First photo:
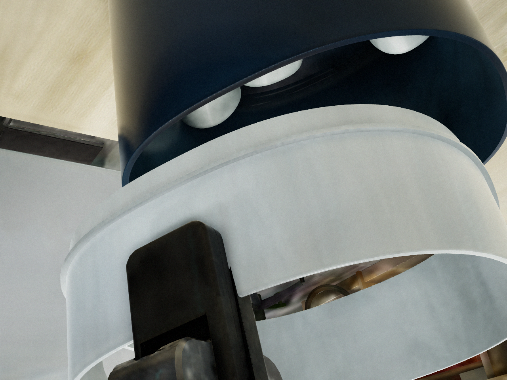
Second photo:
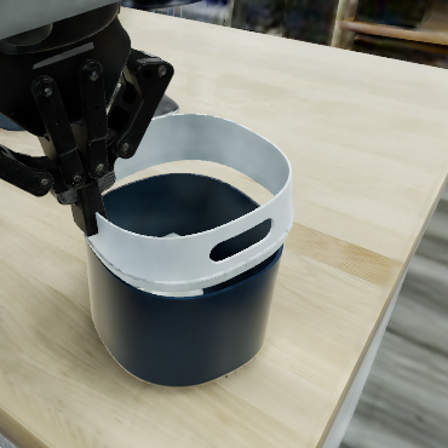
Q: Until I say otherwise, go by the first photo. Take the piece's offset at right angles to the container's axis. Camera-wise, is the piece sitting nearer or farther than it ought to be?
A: nearer

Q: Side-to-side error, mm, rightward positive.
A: -19.7 mm

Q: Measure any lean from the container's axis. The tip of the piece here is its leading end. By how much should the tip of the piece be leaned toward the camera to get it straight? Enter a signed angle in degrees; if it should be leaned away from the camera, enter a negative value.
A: 6°

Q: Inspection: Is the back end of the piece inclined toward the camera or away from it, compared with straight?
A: The back end is inclined 6° toward the camera.

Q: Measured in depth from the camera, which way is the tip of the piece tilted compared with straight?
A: Away from the camera
